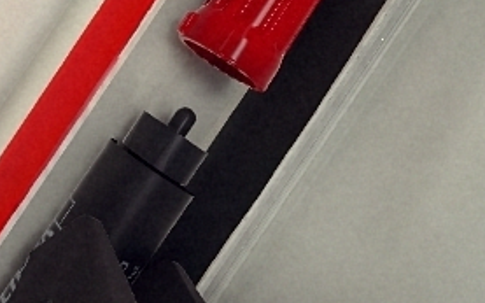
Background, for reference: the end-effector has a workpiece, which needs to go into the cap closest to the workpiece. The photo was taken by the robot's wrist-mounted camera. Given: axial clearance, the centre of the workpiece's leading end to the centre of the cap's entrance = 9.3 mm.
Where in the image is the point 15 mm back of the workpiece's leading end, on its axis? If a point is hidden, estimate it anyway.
[143, 177]

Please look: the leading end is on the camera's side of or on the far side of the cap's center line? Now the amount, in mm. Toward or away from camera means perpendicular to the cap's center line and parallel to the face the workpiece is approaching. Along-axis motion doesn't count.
Unclear from this view: probably between 6.0 mm to the camera's side and 5.0 mm to the far side. A closer look or another angle would help.

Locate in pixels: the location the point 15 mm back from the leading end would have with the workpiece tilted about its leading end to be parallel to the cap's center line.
[144, 178]

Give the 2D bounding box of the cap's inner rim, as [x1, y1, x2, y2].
[184, 39, 255, 87]

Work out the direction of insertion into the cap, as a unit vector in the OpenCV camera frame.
[0.56, -0.83, -0.02]

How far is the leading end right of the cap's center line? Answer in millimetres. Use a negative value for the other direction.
0.4

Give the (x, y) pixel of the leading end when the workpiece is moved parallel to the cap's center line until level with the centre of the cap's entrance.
[220, 65]

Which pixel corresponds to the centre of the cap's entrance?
[219, 63]

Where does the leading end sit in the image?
[191, 108]

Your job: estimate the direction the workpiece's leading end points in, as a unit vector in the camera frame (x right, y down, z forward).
[0.57, -0.82, -0.02]
